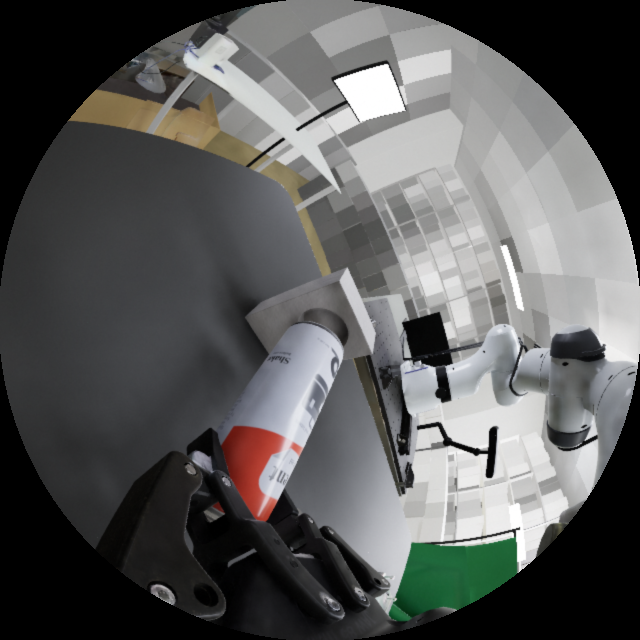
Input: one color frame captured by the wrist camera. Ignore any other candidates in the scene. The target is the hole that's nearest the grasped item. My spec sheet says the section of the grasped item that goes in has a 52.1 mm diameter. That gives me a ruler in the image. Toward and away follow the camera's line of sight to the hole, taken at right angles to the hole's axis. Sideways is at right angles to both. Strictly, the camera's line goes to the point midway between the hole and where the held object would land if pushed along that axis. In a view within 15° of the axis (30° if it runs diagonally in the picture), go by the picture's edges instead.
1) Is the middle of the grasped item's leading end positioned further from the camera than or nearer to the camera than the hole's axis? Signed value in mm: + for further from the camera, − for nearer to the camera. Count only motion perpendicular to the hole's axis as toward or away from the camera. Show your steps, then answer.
Leading end at (314, 344), hole at (322, 331)
Gap along the axis ≈ 36.4 mm
Pushed straight in, it lands at (326, 322)
Its miss has a component of 10.1 px nearer to the camera
Scale that way ≈ 0.81 px/mm
Offset = 10.1 / 0.81 = 12.5 mm
=> -12.5
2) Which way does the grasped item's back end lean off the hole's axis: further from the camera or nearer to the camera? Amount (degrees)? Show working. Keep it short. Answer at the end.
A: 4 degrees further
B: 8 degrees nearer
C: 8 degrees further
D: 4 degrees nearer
If it were straight, the grasped item would be seen about 42° from end-on
It's seen about 50° from end-on
Its back end leans 50 - 42 = 8° further from the camera, so its leading end points nearer to the camera
=> C
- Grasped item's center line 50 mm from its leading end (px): (288, 392)
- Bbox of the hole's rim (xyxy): [297, 308, 348, 352]
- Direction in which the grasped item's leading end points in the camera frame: [0.36, -0.59, 0.72]
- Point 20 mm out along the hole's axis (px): (316, 343)
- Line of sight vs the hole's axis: 38 degrees
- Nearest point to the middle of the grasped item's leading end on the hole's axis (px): (310, 354)
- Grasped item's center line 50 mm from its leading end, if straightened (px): (292, 388)
